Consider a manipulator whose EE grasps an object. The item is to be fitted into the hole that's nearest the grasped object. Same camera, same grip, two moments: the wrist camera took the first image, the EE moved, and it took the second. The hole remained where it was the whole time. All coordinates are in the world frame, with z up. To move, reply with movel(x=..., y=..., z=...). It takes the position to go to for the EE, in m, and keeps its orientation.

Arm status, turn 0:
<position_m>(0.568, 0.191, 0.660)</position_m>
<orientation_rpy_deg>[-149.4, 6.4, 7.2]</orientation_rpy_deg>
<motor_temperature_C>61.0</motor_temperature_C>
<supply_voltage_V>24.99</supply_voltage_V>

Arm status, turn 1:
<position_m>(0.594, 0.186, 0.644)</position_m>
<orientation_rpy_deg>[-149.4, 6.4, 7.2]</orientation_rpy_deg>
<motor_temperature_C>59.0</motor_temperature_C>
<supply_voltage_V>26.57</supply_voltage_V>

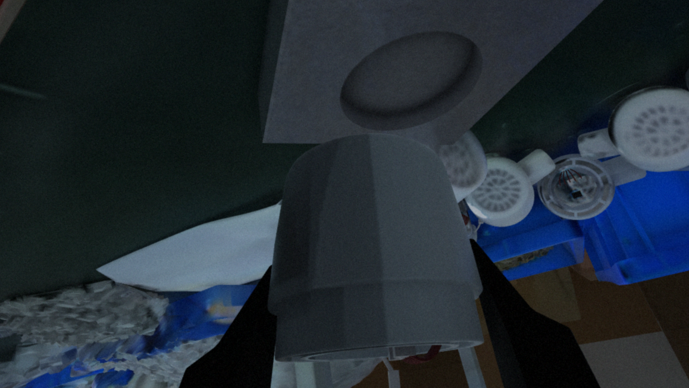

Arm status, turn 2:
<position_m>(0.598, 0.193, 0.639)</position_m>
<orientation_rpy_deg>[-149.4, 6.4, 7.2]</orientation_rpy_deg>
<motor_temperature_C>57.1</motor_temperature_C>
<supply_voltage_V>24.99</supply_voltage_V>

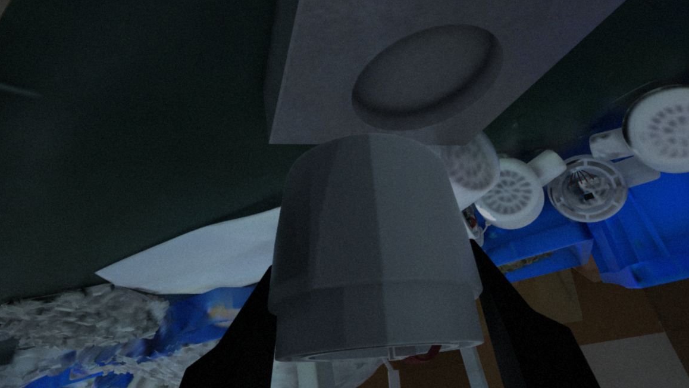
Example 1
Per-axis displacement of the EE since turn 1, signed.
(0.004, 0.007, -0.005)

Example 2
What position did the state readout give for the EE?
(0.598, 0.193, 0.639)

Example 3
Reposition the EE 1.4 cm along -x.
movel(x=0.584, y=0.193, z=0.639)
